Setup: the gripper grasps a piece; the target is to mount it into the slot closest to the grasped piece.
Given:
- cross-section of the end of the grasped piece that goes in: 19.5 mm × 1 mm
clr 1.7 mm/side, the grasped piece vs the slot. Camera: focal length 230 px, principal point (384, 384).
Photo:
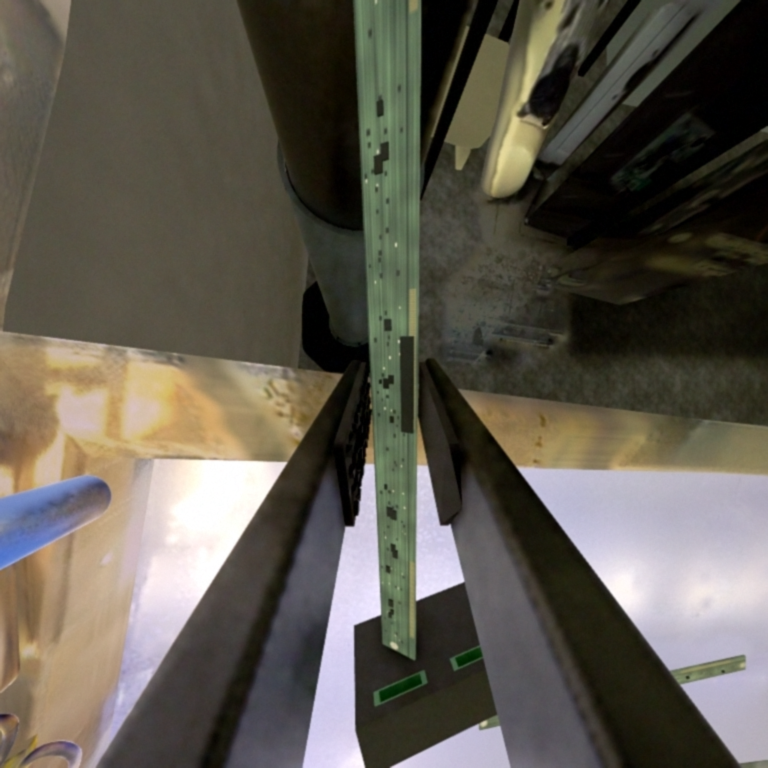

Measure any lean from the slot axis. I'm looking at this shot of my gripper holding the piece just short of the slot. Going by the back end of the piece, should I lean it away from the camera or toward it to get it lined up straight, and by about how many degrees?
Away from the camera, 15°
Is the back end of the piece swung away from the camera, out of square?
No
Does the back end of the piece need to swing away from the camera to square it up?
Yes
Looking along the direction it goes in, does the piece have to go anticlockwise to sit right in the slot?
Yes
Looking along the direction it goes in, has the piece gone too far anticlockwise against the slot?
No
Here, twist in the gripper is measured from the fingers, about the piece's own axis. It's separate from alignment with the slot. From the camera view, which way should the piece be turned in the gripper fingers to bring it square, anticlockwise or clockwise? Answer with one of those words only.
anticlockwise
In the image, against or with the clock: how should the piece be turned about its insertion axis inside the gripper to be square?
against the clock
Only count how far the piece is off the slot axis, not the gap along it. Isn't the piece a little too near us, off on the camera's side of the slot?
No
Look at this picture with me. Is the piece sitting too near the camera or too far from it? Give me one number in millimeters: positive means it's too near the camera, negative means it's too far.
-12 mm
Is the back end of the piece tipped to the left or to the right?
right
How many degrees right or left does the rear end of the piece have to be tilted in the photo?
8° left.
